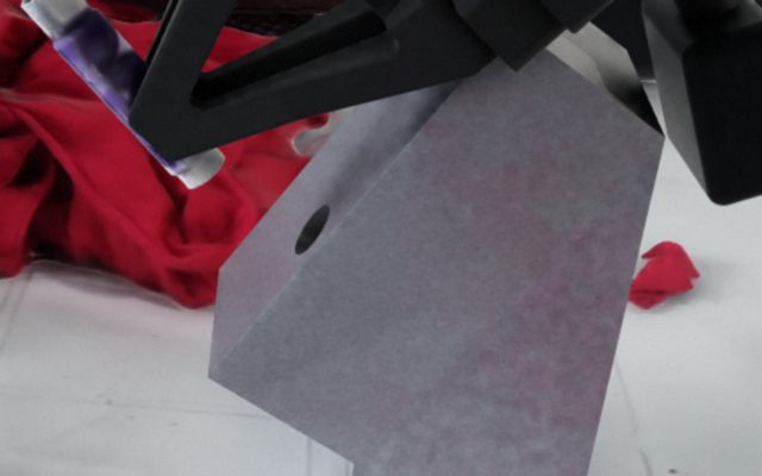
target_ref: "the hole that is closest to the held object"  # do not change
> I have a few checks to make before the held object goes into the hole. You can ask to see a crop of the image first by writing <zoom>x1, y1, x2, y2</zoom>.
<zoom>0, 0, 400, 400</zoom>
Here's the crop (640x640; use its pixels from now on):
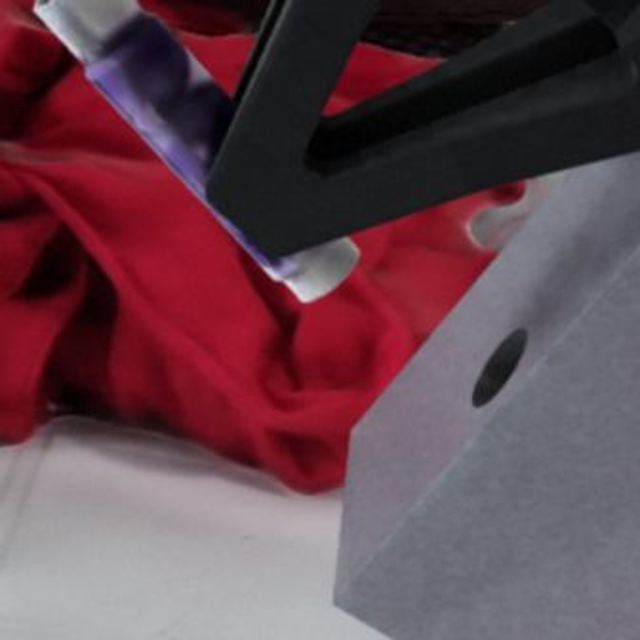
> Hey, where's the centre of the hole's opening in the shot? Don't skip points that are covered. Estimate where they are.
(499, 367)
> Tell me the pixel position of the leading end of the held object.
(330, 275)
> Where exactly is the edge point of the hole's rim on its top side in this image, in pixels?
(525, 328)
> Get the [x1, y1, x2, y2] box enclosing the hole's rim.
[471, 327, 527, 407]
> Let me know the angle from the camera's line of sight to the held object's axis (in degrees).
71
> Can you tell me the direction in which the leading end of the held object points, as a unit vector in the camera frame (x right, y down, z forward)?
[0.59, 0.69, 0.42]
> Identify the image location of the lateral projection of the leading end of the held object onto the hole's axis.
(338, 263)
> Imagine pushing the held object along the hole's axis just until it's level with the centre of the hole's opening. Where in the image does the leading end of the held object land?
(491, 379)
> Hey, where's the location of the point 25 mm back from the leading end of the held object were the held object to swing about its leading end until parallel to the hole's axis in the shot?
(185, 182)
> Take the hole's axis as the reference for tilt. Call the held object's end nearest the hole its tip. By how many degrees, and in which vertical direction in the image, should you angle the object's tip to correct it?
14° up
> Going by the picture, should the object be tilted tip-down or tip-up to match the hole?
tip-up
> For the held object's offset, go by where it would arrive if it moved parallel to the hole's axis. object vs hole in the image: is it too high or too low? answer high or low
low
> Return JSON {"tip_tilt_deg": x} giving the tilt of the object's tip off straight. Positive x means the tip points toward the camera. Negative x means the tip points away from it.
{"tip_tilt_deg": -7}
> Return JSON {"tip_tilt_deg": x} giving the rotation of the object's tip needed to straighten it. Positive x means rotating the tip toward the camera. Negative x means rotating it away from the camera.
{"tip_tilt_deg": 7}
